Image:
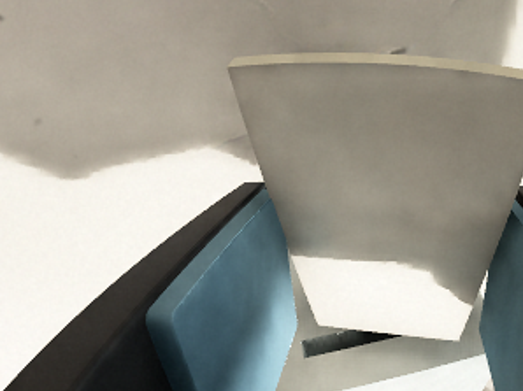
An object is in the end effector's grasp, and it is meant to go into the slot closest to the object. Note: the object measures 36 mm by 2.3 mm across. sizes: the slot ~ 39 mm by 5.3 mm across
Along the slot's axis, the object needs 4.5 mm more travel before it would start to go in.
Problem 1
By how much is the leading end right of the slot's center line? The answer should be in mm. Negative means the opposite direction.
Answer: 3.7
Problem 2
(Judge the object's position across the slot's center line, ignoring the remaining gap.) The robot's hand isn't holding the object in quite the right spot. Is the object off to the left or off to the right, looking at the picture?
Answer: It's off to the right.
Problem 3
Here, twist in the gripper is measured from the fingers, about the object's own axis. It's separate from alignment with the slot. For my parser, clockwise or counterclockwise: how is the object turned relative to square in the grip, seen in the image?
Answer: clockwise
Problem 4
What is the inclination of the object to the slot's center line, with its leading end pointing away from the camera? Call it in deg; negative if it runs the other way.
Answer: 5
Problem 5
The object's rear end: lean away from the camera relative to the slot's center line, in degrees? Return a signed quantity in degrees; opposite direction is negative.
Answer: -5
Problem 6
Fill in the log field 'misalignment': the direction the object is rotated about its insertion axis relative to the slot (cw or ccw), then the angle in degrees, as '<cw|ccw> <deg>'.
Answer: cw 22
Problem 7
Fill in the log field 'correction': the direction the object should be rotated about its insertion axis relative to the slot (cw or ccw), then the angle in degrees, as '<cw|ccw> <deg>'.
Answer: ccw 22
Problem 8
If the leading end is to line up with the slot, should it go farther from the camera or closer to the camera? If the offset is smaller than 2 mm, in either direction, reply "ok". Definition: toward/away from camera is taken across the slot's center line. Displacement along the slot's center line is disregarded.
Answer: ok
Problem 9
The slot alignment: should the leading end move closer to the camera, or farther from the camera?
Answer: farther
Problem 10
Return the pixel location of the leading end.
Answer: (388, 329)
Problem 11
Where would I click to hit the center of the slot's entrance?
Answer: (373, 333)
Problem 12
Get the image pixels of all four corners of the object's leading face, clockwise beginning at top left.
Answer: (319, 316), (458, 332), (458, 340), (318, 325)
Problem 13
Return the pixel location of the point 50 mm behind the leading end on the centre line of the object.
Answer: (386, 193)
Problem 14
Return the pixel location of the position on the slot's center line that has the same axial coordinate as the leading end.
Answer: (373, 325)
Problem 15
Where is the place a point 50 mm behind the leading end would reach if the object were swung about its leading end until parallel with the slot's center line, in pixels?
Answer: (384, 173)
